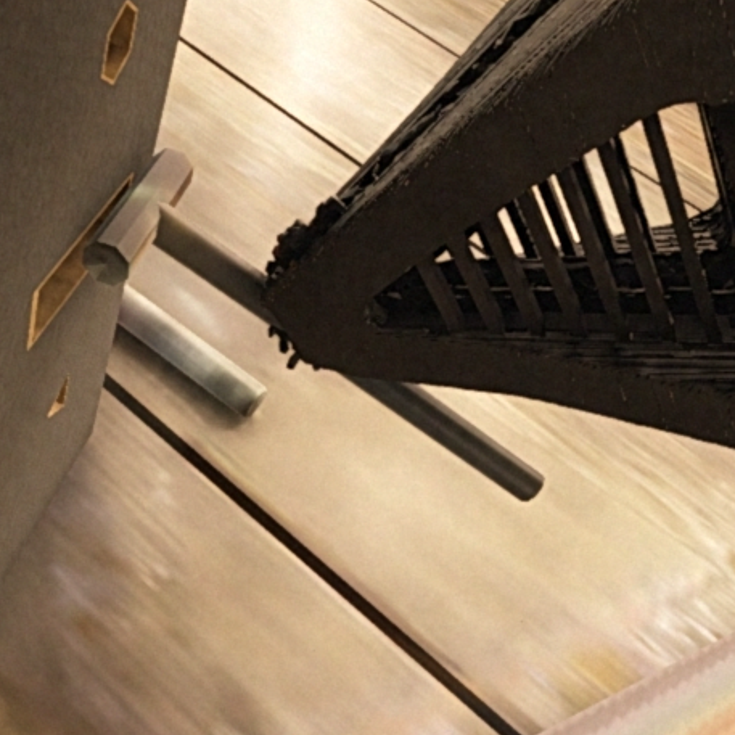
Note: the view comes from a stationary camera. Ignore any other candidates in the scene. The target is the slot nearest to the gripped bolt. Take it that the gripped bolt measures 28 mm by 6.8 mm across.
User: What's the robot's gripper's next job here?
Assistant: Swing the gripped bolt's rear end 12° up in the image and 11° toward the camera, pivoting on its leading end. Move the gripped bolt 9 mm down in the image and 2 mm toward the camera. Then push it straight in.
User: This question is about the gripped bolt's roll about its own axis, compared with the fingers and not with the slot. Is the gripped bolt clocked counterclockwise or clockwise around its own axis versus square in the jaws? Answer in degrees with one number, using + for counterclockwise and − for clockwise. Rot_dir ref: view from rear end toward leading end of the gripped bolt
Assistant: 0
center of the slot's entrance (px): (84, 254)
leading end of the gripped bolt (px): (122, 197)
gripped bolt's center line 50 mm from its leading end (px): (393, 389)
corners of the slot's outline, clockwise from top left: (130, 177), (120, 227), (32, 342), (38, 289)
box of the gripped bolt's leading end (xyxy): [75, 142, 162, 261]
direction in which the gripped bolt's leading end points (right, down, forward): [-0.80, -0.54, -0.25]
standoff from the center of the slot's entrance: 2 mm
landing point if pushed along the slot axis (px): (112, 193)
